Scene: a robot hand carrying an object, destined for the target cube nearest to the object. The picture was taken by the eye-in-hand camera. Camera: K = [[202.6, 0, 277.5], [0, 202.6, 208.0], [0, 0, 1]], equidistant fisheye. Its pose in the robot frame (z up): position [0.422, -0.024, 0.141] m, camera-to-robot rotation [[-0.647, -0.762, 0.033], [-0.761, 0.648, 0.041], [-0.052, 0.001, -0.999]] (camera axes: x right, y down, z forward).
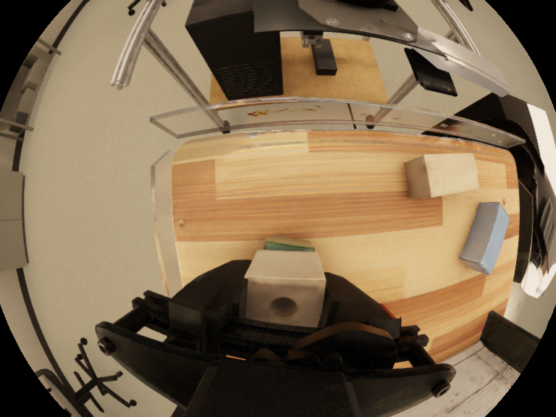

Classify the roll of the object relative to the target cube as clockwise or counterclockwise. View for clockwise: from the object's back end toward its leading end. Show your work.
Across its leading end, its midline runs from (257, 274) to (315, 277)
Matched to the target cube, that would run from (257, 271) to (315, 280)
So it's rolled about 6° counterclockwise
Answer: counterclockwise
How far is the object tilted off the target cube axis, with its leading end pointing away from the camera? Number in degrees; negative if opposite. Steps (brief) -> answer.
Leading end at (286, 276)
20 mm back along its center line: (284, 298)
If it were straight, that would be at (286, 291)
The difference has a component of 6.7 px farther from the camera
At about 2.09 px/mm, that's 6.7 / 2.09 = 3.2 mm
Its back end leans asin(3.2 / 20) = 9° that way, so its leading end points closer to the camera
Answer: -9
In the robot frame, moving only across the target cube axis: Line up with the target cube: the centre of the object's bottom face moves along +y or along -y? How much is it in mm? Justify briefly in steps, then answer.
Move right ≈ -0.5 mm, along [-0.67, -0.74, 0.00]
Move farther from the camera ≈ -0.1 mm, along [-0.74, 0.67, 0.00]
y: -0.5 × -0.74 + -0.1 × 0.67 = 0.3 mm
Answer: 0.3 mm +y
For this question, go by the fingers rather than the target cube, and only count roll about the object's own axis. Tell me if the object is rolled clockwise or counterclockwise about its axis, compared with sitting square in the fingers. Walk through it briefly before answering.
Across its leading end, its midline runs from (257, 274) to (315, 277)
Square in the fingers, that would run from (257, 271) to (315, 279)
So it's rolled about 6° counterclockwise
Answer: counterclockwise
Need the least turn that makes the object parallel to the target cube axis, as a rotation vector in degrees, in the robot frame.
[7, 6, 0]
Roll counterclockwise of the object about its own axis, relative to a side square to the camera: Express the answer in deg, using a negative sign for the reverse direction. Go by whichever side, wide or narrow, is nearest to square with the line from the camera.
2
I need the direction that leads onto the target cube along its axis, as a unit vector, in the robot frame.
[0.00, 0.00, -1.00]
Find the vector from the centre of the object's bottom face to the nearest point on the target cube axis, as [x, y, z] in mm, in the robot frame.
[0.4, 0.3, 0.0]
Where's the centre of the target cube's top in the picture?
(286, 269)
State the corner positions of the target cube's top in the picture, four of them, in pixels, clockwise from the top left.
(264, 240), (315, 248), (306, 295), (257, 288)
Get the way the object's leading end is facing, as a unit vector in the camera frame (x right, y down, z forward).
[0.08, -0.16, 0.98]
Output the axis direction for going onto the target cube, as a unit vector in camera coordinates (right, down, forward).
[0.05, 0.00, 1.00]
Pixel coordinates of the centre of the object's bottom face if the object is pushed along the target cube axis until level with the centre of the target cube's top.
(286, 269)
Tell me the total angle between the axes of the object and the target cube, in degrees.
9
